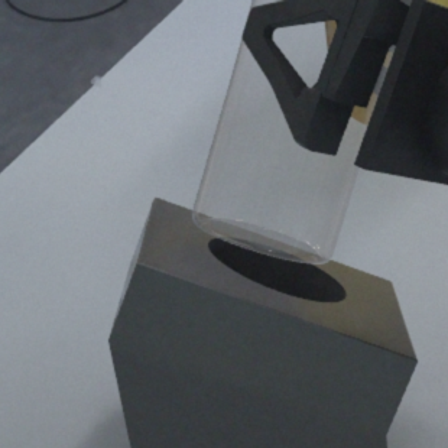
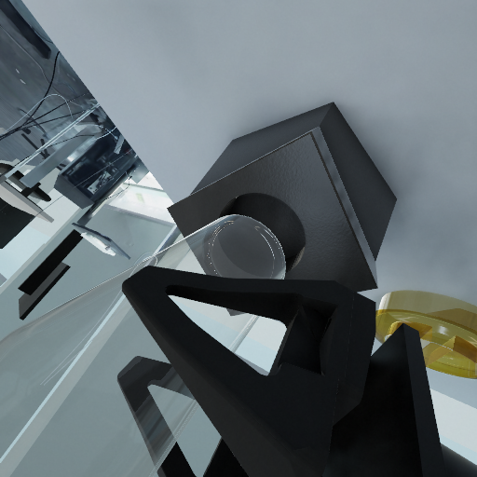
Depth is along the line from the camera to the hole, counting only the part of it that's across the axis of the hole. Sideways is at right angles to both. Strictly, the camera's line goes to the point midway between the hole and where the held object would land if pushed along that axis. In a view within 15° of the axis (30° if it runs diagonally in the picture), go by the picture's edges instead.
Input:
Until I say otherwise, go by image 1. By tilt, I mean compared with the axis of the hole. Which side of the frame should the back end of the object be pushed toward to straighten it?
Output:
Right
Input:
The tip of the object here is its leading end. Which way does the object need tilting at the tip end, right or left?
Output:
Left
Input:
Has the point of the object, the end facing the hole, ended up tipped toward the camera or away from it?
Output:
Toward the camera
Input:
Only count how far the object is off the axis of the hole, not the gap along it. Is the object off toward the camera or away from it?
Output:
toward
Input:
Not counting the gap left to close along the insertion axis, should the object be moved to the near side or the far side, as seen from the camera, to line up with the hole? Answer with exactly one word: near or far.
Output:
far
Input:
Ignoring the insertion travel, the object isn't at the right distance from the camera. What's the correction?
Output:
Move it farther from the camera.
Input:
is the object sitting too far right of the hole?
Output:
no
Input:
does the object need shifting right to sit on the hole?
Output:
yes
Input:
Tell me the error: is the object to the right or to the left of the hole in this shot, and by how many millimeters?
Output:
To the left, 12 millimeters
